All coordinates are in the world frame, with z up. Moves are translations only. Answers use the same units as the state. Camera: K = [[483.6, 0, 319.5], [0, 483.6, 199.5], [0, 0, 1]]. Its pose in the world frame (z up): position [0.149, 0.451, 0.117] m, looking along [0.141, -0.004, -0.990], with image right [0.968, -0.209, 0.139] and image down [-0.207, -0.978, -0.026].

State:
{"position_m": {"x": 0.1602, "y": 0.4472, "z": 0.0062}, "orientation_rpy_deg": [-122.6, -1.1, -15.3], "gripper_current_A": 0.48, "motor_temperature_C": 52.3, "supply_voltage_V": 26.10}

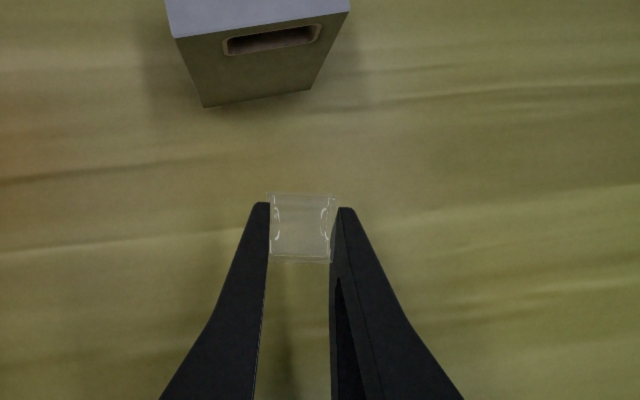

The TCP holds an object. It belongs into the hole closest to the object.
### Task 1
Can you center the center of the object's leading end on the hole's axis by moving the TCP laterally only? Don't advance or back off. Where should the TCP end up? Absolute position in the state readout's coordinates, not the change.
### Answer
{"x": 0.1605, "y": 0.4472, "z": 0.0071}

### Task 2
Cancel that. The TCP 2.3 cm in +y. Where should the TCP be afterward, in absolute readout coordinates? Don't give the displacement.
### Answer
{"x": 0.1602, "y": 0.4702, "z": 0.0062}
